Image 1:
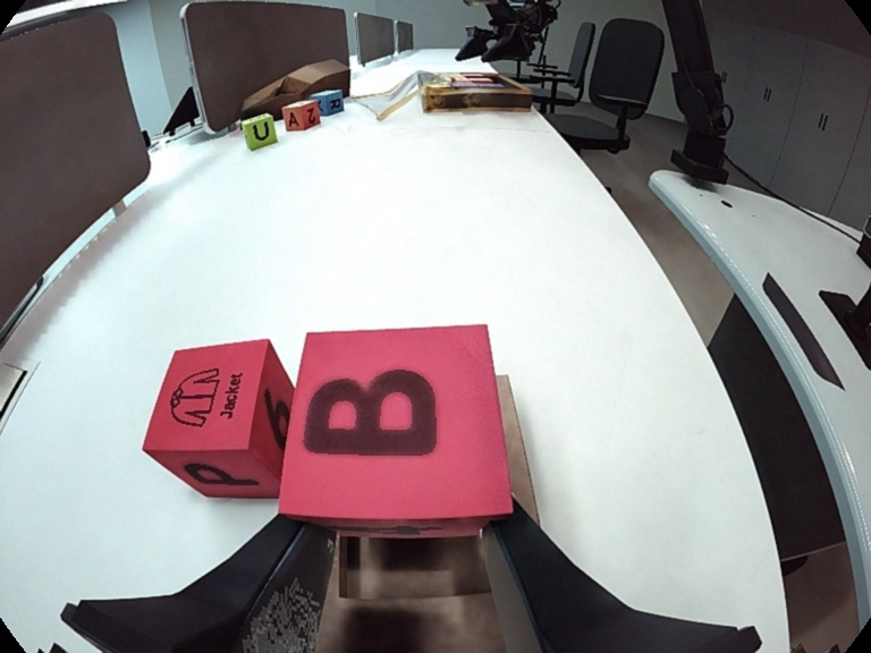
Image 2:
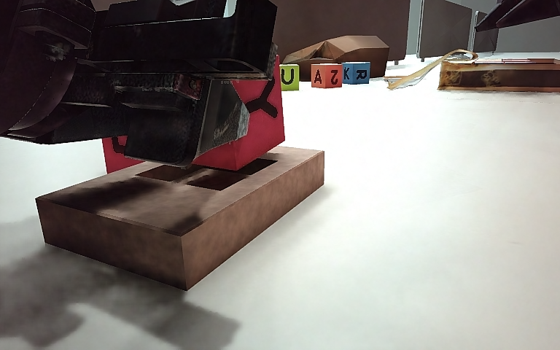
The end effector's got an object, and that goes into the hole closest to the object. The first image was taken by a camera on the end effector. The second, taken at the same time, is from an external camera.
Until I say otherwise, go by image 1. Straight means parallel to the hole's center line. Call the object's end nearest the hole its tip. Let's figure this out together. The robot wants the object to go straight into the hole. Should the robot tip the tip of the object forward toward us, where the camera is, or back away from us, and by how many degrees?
Forward toward us, 6 degrees.
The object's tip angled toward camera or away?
away
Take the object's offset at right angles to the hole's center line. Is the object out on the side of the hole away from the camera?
Yes
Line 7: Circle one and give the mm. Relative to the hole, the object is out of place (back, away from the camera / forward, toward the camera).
Back, away from the camera, 18 mm
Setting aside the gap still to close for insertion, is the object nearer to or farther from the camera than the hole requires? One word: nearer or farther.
farther
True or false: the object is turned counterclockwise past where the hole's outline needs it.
False
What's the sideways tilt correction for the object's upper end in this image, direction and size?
Right, 2°
